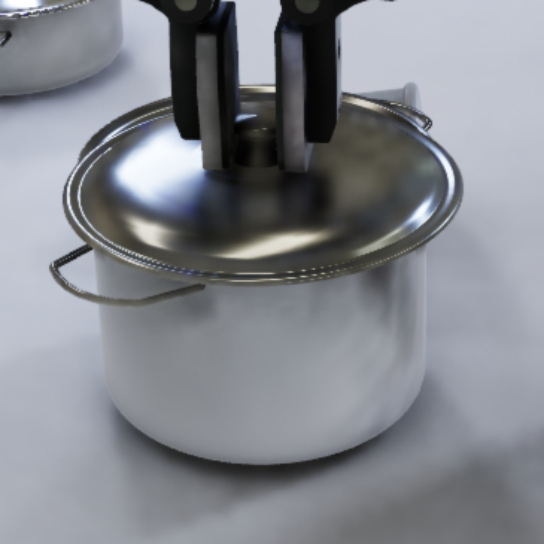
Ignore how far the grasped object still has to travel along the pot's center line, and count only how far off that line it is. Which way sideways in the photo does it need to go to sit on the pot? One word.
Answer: left
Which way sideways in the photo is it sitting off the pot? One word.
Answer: right
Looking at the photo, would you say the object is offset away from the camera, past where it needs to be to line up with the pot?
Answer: No
